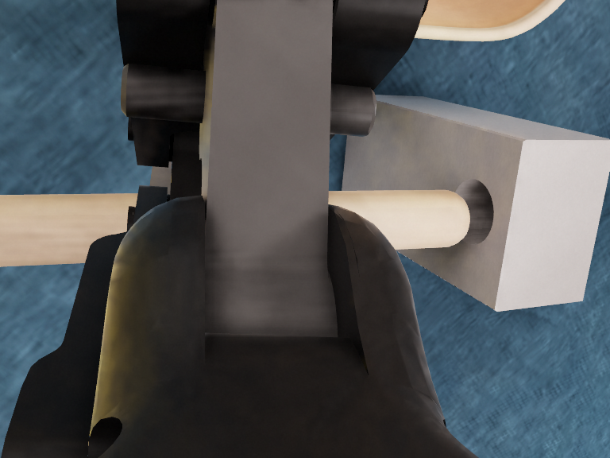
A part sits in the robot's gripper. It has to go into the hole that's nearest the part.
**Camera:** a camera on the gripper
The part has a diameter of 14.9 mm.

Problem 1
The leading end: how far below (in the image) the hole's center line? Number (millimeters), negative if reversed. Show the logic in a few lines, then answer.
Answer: Leading end at [460, 218], hole at [471, 211]
Gap along the axis ≈ 3.4 mm
Pushed straight in, it lands at [471, 217]
Its miss has a component of 5.6 px toward the bottom of the picture
Scale that way ≈ 3.76 px/mm
Offset = 5.6 / 3.76 = 1.5 mm
Answer: 1.5

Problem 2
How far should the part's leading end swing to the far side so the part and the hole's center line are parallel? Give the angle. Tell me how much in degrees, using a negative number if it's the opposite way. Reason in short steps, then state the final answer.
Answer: If it were straight, the part would be seen about 53° from end-on
It's seen about 54° from end-on
Its back end leans 54 - 53 = 1° to the far side, so its leading end points to the near side
Answer: 1

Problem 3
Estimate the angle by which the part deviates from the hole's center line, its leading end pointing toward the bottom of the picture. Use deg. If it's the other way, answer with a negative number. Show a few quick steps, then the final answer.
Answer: Leading end at [460, 218]
50 mm back along its center line: [284, 223]
If it were straight, that would be at [287, 227]
The difference has a component of 4.2 px toward the top of the picture
At about 4.25 px/mm, that's 4.2 / 4.25 = 1.0 mm
Its back end leans asin(1.0 / 50) = 1° that way, so its leading end points toward the bottom of the picture
Answer: 1
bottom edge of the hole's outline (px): [473, 244]
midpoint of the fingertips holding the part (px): [199, 227]
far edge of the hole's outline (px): [451, 213]
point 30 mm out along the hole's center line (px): [374, 216]
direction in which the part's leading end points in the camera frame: [0.92, -0.03, 0.39]
